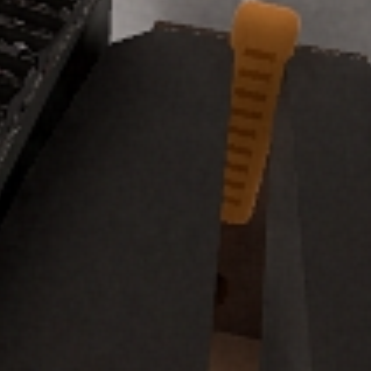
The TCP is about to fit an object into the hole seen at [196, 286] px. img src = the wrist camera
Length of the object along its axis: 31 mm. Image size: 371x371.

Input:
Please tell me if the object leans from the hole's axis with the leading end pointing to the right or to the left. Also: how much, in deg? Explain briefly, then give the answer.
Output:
Leading end at [223, 216]
30 mm back along its center line: [270, 10]
If it were straight, that would be at [253, 7]
The difference has a component of 16.9 px to the right
At about 9.24 px/mm, that's 16.9 / 9.24 = 1.8 mm
Its rear end leans asin(1.8 / 30) = 3° that way, so its leading end points to the left
So: left, 3 deg
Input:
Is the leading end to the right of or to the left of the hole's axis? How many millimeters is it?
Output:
right, 2.1 mm
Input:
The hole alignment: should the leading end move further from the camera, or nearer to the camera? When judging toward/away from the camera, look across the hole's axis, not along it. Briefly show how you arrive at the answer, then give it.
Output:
Leading end at [223, 216], hole at [196, 286]
Gap along the axis ≈ 2.7 mm
Pushed straight in, it lands at [220, 231]
Its miss has a component of 57.3 px further from the camera
Scale that way ≈ 5.64 px/mm
Offset = 57.3 / 5.64 = 10.2 mm
So: nearer
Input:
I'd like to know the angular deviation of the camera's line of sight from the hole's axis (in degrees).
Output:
43 deg
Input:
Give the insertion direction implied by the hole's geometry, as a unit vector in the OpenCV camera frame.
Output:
[-0.11, 0.84, 0.53]
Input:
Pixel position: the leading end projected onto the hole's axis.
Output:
[198, 270]
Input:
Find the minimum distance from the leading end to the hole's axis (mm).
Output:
10.4 mm
